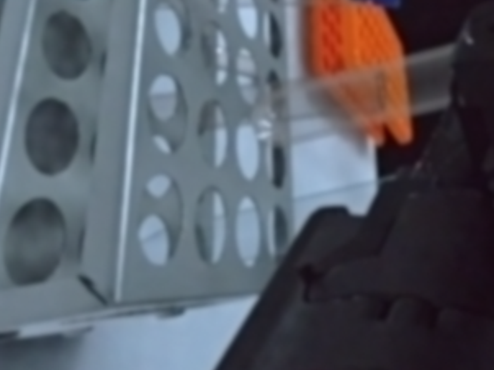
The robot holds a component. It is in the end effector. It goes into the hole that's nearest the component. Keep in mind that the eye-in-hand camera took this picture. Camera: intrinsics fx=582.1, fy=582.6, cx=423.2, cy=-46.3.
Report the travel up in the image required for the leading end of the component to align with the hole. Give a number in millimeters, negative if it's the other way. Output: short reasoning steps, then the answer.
Leading end at [254, 124], hole at [214, 132]
Gap along the axis ≈ 12.4 mm
Pushed straight in, it lands at [211, 132]
Its miss has a component of 1.1 px up in the image
Scale that way ≈ 3.79 px/mm
Offset = 1.1 / 3.79 = 0.3 mm
Answer: -0.3
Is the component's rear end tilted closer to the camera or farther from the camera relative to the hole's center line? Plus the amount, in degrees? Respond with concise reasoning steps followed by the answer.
If it were straight, the component would be seen about 68° from end-on
It's seen about 63° from end-on
Its rear end leans 68 - 63 = 5° closer to the camera, so its leading end points farther from the camera
Answer: closer, 5°
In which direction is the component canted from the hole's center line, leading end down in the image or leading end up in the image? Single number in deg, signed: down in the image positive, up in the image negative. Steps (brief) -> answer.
Leading end at [254, 124]
50 mm back along its center line: [432, 80]
If it were straight, that would be at [436, 90]
The difference has a component of 10.7 px up in the image
At about 3.92 px/mm, that's 10.7 / 3.92 = 2.7 mm
Its rear end leans asin(2.7 / 50) = 3° that way, so its leading end points down in the image
Answer: +3
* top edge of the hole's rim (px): [210, 98]
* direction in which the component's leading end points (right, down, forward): [-0.96, 0.27, 0.13]
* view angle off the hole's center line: 64°
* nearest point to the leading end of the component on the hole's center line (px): [257, 124]
